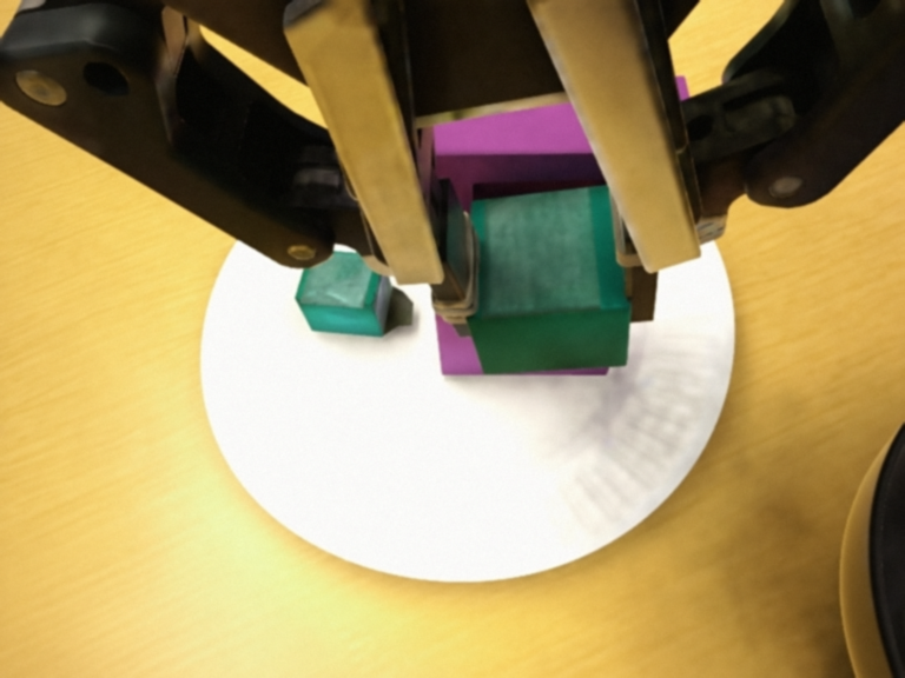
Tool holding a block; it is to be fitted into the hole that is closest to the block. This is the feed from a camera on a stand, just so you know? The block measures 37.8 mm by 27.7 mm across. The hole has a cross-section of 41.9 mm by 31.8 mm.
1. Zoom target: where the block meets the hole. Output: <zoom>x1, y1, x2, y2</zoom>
<zoom>440, 110, 730, 400</zoom>
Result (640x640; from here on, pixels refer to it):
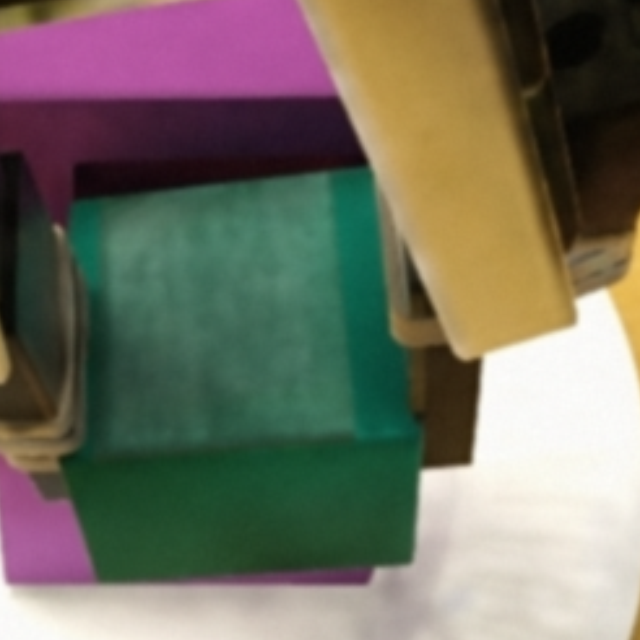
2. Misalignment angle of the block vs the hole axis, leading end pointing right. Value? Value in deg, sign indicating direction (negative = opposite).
+1
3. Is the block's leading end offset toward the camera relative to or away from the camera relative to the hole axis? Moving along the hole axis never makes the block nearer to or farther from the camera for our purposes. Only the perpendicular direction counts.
Toward
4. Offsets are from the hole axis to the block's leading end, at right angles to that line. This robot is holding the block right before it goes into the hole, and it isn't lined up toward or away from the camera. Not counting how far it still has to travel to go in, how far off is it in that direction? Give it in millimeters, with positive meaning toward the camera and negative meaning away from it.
+2 mm
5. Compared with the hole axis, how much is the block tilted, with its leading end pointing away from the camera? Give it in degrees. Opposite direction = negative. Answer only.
+4
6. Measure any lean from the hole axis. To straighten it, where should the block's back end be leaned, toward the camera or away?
It should be leaned away from the camera.
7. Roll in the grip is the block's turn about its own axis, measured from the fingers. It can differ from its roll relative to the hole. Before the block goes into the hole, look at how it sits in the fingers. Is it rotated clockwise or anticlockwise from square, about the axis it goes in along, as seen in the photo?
It's rotated clockwise from square.
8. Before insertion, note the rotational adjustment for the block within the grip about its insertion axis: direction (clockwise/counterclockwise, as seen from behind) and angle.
Counterclockwise, 2°
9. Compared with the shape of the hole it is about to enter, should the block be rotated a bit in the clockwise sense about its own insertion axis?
Yes
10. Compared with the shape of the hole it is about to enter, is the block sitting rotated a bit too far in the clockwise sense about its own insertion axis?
No
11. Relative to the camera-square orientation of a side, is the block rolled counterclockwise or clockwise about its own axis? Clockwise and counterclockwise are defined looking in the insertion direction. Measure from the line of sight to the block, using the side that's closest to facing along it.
Counterclockwise
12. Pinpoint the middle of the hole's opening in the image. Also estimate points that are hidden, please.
x=235, y=242
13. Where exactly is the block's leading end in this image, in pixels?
x=234, y=255
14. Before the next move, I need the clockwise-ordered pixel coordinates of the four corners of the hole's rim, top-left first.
x=70, y=157, x=428, y=153, x=377, y=316, x=72, y=318
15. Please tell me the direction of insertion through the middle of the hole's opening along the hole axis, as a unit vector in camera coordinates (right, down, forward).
[0.02, -0.88, 0.48]
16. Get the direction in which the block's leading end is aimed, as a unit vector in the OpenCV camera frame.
[0.05, -0.84, 0.54]
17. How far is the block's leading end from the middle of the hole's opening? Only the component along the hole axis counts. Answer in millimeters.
3 mm
